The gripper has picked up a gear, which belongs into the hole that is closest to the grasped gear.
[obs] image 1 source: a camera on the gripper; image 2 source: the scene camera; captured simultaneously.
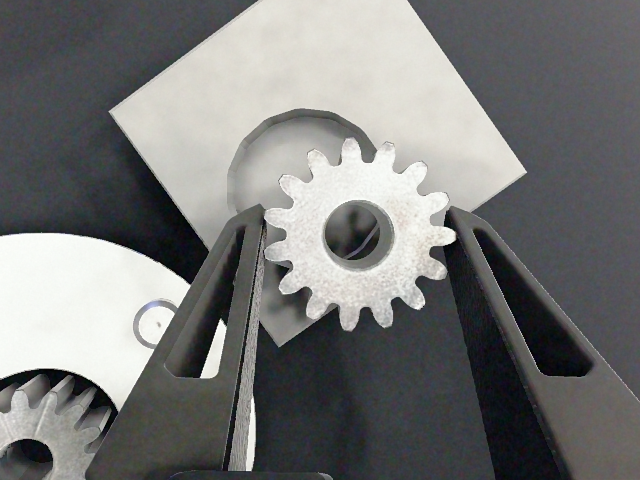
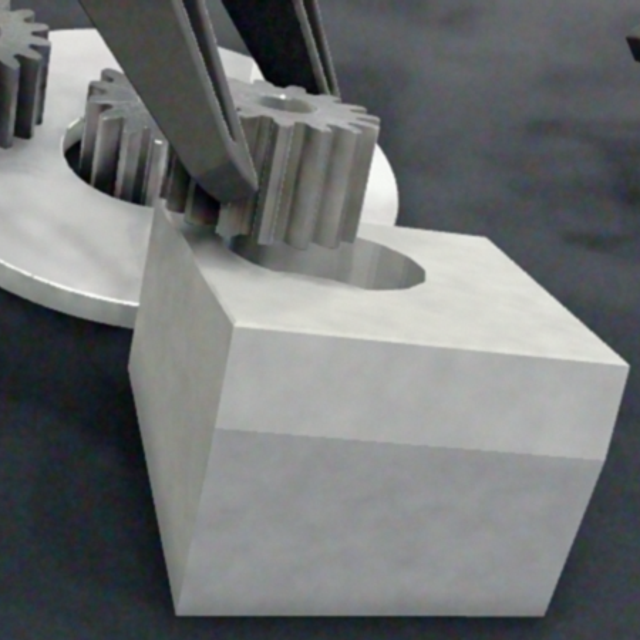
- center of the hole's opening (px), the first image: (306,190)
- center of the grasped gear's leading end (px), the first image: (352,232)
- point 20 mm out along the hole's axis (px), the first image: (303,185)
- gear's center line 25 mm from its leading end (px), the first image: (358,235)
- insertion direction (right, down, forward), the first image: [0.02, -0.05, 1.00]
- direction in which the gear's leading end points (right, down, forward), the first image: [0.01, -0.04, 1.00]
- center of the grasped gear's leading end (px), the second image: (260,217)
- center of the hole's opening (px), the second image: (324,255)
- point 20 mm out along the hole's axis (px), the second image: (342,167)
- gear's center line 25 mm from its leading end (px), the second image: (281,102)
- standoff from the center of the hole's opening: 7.6 mm
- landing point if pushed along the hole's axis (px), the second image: (254,251)
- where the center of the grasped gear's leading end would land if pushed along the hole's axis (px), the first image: (350,231)

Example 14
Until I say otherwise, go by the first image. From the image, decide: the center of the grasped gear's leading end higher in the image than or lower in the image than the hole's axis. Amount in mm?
lower, 11.7 mm

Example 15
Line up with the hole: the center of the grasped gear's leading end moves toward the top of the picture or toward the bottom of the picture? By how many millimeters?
up, 11.7 mm

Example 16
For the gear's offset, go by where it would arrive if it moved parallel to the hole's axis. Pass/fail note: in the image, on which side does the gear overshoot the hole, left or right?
Right

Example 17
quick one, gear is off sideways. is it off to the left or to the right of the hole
to the right

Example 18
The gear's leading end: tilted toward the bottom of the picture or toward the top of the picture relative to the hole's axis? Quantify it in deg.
0°

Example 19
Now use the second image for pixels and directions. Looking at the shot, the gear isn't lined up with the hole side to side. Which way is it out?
Left

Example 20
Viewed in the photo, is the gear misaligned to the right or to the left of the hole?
Left

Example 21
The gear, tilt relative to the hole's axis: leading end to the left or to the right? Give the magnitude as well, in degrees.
0°

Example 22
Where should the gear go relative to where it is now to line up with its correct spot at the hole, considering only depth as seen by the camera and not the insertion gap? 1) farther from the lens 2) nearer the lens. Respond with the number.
1

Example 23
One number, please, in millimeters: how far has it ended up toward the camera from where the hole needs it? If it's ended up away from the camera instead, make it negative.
+8.0 mm
